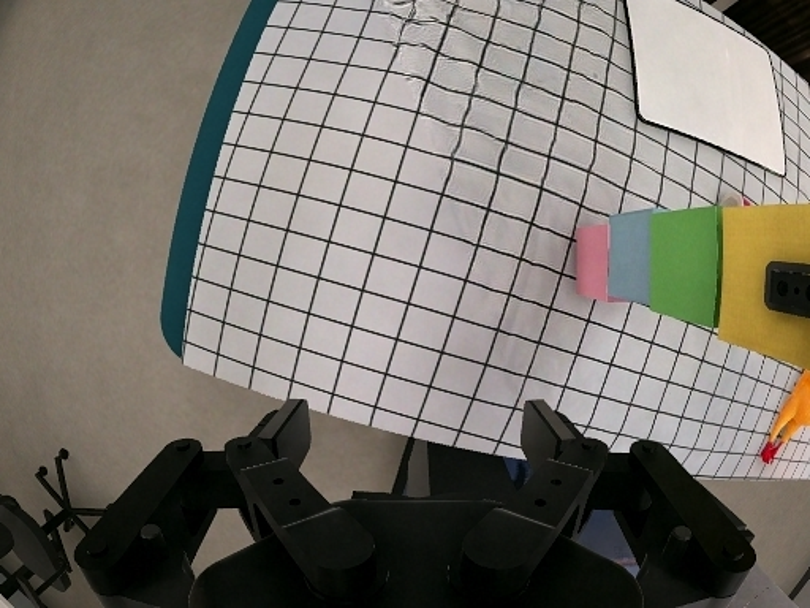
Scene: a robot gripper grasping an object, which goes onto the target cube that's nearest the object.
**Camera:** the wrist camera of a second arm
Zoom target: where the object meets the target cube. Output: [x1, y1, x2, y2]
[550, 130, 810, 390]
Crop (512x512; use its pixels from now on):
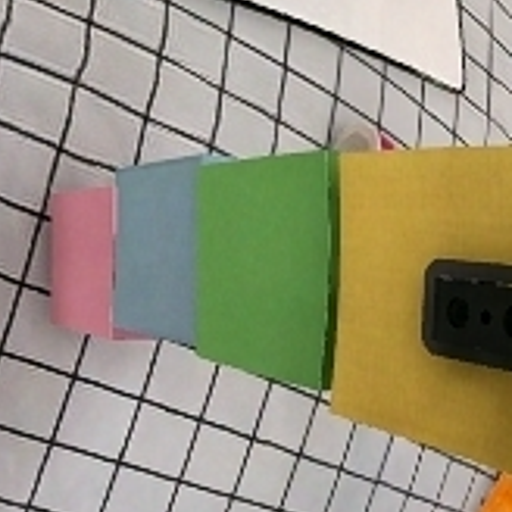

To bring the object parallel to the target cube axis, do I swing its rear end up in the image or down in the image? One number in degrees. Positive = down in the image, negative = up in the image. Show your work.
Leading end at [403, 284]
10 mm back along its center line: [428, 288]
If it were straight, that would be at [427, 287]
The difference has a component of 0.6 px down in the image
At about 3.51 px/mm, that's 0.6 / 3.51 = 0.2 mm
Its rear end leans asin(0.2 / 10) = 1° that way, so its leading end points up in the image
=> -1

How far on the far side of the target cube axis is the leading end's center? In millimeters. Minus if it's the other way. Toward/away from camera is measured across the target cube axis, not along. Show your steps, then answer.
Leading end at [403, 284], target cube at [399, 274]
Gap along the axis ≈ 7.8 mm
Pushed straight on, it lands at [386, 282]
Its miss has a component of 12.8 px towards the camera
Scale that way ≈ 1.83 px/mm
Offset = 12.8 / 1.83 = 7.0 mm
=> -7.0

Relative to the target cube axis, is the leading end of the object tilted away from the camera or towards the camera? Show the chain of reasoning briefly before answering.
Leading end at [403, 284]
10 mm back along its center line: [428, 288]
If it were straight, that would be at [427, 287]
The difference has a component of 1.5 px away from the camera
At about 1.81 px/mm, that's 1.5 / 1.81 = 0.8 mm
Its rear end leans asin(0.8 / 10) = 5° that way, so its leading end points towards the camera
=> Towards

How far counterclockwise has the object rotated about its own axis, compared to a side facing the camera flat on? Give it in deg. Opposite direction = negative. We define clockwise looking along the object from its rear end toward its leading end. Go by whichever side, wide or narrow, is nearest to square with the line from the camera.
4

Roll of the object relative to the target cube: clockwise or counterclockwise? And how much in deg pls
Counterclockwise, 1°

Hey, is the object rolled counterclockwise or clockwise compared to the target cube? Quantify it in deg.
Counterclockwise, 1°

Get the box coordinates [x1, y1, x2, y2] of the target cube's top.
[319, 147, 457, 393]

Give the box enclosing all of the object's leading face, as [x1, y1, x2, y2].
[326, 152, 457, 414]

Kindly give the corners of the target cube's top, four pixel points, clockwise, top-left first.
[326, 147], [457, 171], [450, 382], [319, 393]

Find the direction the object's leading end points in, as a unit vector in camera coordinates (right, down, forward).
[-0.06, -0.15, 0.99]

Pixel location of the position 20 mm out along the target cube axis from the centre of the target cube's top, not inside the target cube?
[445, 278]
